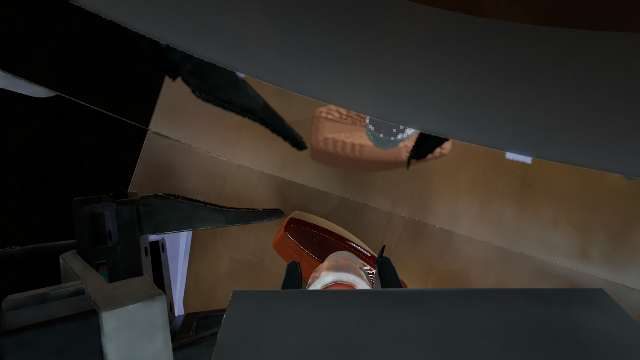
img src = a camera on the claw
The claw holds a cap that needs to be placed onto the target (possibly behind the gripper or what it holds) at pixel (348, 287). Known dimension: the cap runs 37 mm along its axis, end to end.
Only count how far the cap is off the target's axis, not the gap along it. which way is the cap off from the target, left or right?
left
